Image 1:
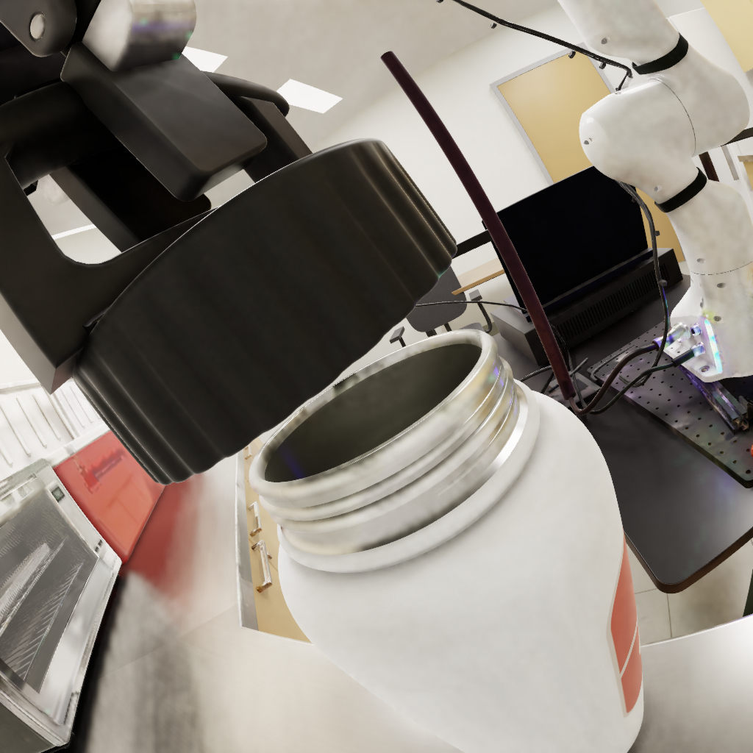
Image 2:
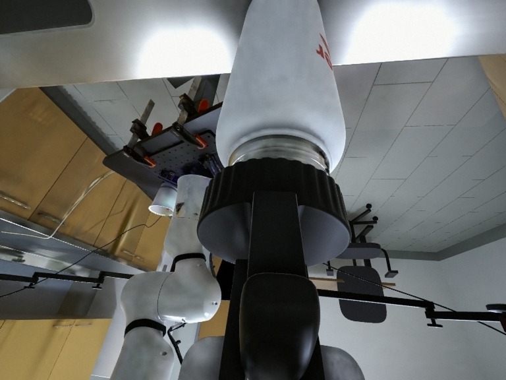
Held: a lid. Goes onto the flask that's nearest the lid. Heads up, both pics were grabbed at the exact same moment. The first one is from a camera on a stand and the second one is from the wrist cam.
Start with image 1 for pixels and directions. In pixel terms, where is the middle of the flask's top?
[363, 397]

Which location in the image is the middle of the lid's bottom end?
[296, 351]

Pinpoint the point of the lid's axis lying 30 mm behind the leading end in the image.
[200, 222]

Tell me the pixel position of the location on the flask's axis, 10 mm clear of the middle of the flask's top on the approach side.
[340, 359]

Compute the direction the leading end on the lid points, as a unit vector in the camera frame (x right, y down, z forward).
[0.55, 0.76, 0.34]

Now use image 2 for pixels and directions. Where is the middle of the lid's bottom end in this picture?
[271, 205]

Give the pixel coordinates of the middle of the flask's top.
[276, 191]

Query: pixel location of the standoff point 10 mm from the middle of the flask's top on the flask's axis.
[276, 205]

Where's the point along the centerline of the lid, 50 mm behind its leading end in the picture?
[267, 316]

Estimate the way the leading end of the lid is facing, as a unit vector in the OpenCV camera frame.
[0.09, -0.76, 0.64]

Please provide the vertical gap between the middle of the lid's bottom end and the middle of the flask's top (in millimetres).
17.3 mm

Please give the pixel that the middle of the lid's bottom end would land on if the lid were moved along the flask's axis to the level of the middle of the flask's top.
[272, 178]

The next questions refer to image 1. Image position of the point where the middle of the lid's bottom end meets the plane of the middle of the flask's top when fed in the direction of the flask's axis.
[343, 427]

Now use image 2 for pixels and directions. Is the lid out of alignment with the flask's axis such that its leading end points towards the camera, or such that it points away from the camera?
away

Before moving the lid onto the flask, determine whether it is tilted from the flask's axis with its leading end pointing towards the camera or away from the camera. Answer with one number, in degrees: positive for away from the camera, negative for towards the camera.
8

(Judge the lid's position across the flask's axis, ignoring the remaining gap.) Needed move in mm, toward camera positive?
-13.4 mm

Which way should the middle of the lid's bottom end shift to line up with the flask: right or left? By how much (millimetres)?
right, 2.7 mm

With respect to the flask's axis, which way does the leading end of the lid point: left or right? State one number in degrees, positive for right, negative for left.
-1
